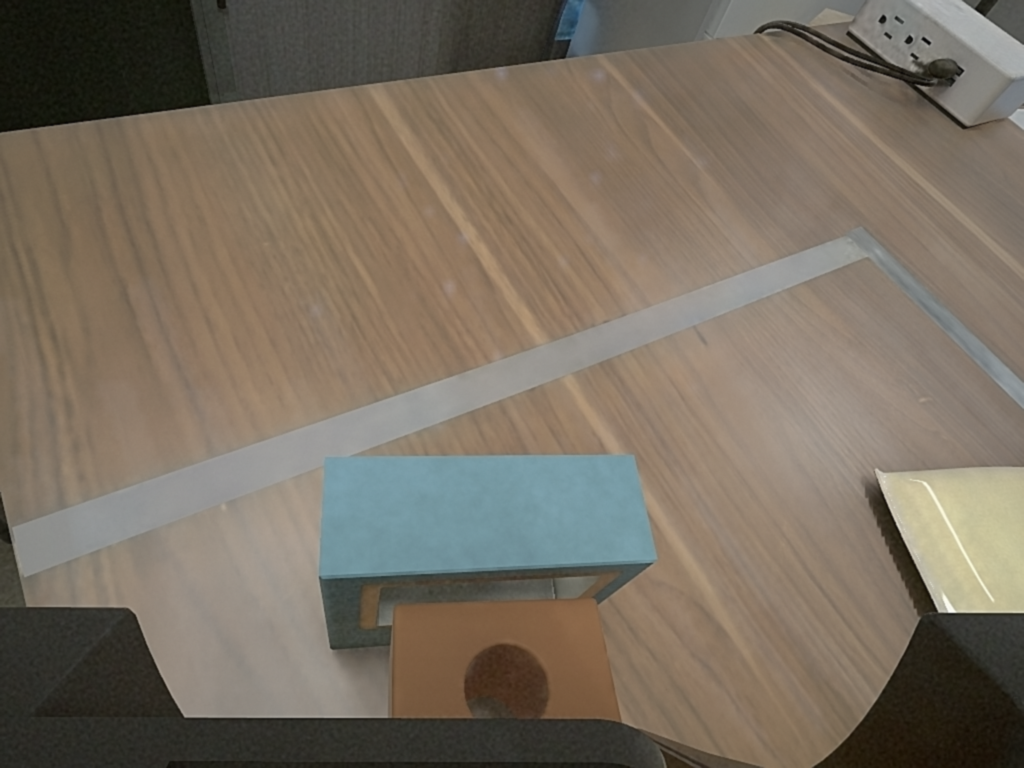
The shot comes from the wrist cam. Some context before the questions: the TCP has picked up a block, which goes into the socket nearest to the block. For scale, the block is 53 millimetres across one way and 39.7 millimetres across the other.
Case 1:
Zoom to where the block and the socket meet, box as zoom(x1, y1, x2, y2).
zoom(250, 278, 740, 768)
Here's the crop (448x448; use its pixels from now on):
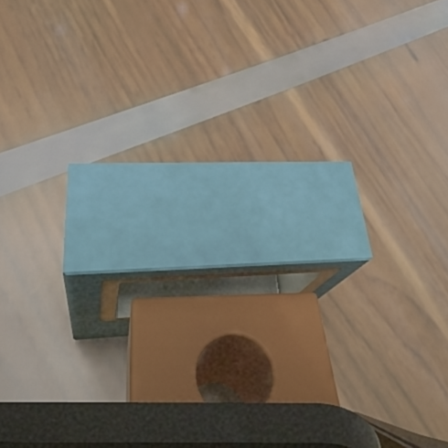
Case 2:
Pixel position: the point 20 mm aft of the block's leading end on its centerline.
[223, 393]
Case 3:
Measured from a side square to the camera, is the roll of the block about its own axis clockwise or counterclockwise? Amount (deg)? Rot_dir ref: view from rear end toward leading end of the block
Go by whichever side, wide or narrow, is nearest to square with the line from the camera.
Clockwise, 10.0 degrees
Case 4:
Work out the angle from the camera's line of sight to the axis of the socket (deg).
77.5 degrees
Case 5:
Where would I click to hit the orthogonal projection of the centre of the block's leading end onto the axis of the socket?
[214, 322]
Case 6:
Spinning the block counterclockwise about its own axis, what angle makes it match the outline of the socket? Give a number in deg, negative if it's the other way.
-1.0
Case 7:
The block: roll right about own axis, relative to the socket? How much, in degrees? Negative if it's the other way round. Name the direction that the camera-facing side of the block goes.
-1.0
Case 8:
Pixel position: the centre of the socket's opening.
[212, 296]
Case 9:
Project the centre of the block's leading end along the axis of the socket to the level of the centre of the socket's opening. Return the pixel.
[215, 296]
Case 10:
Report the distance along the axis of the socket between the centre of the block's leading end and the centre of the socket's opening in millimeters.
7.7 mm
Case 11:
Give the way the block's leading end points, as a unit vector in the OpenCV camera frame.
[-0.11, -0.73, 0.68]
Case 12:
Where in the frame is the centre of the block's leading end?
[217, 322]
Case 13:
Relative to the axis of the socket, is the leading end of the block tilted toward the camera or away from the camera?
Away
